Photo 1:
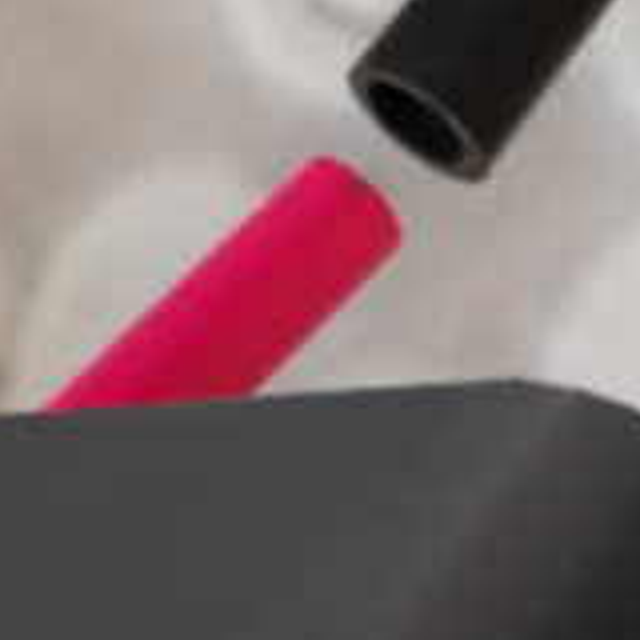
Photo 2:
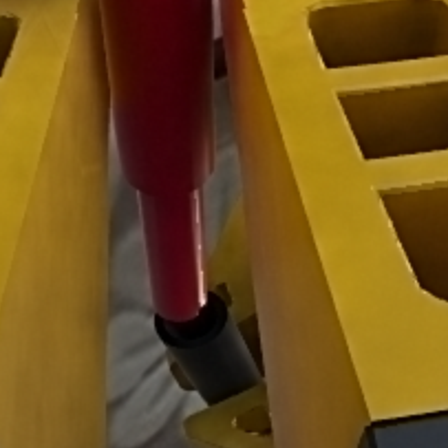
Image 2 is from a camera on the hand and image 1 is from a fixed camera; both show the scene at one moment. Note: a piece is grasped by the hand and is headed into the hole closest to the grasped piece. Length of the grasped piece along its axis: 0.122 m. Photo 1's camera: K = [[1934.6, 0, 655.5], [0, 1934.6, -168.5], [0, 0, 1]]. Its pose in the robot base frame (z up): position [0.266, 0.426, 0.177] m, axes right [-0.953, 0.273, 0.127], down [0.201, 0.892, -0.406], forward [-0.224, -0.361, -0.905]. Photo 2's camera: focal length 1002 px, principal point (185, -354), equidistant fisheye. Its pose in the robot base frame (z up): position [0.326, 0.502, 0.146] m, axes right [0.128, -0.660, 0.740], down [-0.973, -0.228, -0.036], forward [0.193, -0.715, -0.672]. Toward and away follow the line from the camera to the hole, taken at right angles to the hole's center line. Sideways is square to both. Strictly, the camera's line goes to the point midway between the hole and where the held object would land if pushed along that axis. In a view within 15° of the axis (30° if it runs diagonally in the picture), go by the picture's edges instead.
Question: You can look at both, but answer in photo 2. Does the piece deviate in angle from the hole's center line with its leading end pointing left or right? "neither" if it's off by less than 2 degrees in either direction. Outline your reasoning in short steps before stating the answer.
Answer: Leading end at (179, 298)
50 mm back along its center line: (160, 77)
If it were straight, that would be at (58, 74)
The difference has a component of 87.9 px right
At about 9.72 px/mm, that's 87.9 / 9.72 = 9.0 mm
Its tail end leans asin(9.0 / 50) = 10° that way, so its leading end points left
Answer: left
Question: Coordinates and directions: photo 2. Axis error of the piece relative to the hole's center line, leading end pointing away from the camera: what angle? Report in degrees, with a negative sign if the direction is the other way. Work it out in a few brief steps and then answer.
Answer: Leading end at (179, 298)
50 mm back along its center line: (160, 77)
If it were straight, that would be at (58, 74)
The difference has a component of 39.2 px towards the camera
At about 6.86 px/mm, that's 39.2 / 6.86 = 5.7 mm
Its tail end leans asin(5.7 / 50) = 7° that way, so its leading end points away from the camera
Answer: 7
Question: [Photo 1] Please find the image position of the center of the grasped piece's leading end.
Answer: (351, 207)
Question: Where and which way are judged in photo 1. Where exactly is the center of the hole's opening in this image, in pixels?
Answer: (416, 124)
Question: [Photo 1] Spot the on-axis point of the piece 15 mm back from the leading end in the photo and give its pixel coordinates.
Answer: (163, 389)
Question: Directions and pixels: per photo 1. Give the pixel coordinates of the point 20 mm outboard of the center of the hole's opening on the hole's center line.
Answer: (199, 403)
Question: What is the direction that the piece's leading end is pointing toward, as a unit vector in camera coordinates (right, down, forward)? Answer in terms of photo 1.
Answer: [0.57, -0.52, 0.64]
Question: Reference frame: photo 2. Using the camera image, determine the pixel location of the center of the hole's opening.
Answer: (190, 317)
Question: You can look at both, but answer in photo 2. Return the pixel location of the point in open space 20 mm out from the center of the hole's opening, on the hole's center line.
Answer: (152, 250)
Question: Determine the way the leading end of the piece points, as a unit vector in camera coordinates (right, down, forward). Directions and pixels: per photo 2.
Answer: [0.03, 0.90, 0.43]
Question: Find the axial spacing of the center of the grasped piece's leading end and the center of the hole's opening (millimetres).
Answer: 6.3 mm
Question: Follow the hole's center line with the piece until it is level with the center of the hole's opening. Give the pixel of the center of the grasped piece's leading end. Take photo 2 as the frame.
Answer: (190, 317)
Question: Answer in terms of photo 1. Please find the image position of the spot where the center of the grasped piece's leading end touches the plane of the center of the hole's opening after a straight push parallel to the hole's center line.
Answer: (416, 125)
